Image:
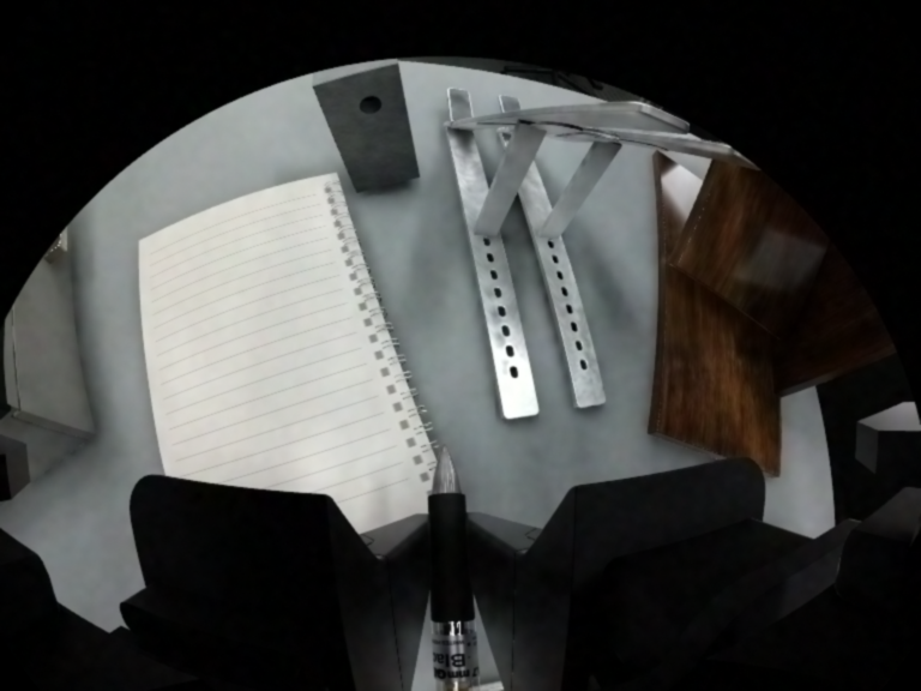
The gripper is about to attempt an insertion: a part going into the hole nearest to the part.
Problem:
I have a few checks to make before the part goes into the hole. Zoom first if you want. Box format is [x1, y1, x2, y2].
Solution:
[90, 0, 650, 560]
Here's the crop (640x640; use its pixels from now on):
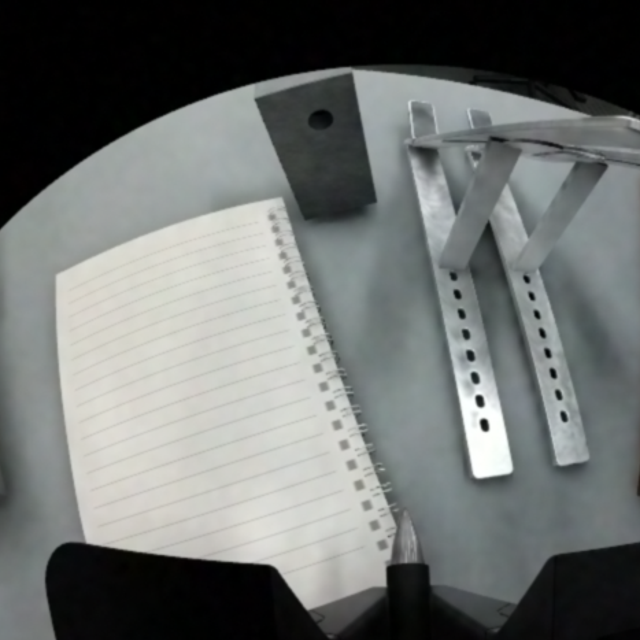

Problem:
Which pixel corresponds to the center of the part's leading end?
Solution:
[404, 507]

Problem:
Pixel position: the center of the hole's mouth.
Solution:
[320, 120]

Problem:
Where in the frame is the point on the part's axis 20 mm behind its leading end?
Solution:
[408, 579]

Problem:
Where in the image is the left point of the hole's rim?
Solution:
[308, 122]

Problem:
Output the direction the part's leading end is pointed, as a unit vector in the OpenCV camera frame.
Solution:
[-0.06, -0.82, 0.58]

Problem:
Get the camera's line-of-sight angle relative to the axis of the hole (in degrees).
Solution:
35°

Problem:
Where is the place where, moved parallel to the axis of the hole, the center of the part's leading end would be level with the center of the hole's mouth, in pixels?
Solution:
[326, 119]

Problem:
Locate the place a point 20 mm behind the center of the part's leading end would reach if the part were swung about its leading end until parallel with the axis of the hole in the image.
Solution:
[422, 578]

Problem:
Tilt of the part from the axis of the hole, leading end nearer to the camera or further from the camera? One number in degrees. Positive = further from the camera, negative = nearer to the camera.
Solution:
+18

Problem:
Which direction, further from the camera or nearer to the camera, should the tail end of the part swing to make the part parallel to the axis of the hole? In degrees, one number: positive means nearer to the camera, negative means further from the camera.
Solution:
-18
